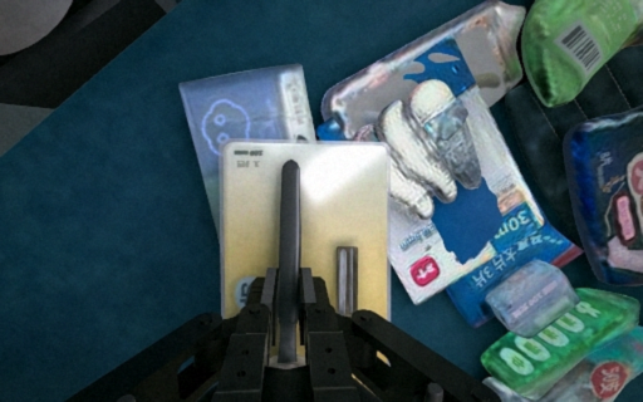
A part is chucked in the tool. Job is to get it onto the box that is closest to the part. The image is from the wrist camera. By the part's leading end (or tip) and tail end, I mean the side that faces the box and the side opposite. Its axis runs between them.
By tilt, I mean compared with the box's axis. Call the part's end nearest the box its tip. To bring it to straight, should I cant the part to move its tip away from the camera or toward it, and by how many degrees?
Tip toward the camera, 11.8°
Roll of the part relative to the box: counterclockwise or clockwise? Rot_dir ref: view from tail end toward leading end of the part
Clockwise
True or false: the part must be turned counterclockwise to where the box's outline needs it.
True
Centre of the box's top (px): [285, 278]
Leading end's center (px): [306, 305]
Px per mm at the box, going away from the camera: 1.3
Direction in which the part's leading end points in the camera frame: [-0.09, 0.01, 1.00]
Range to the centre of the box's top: 23.8 cm
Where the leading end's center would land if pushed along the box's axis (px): [302, 275]
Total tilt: 11.8°
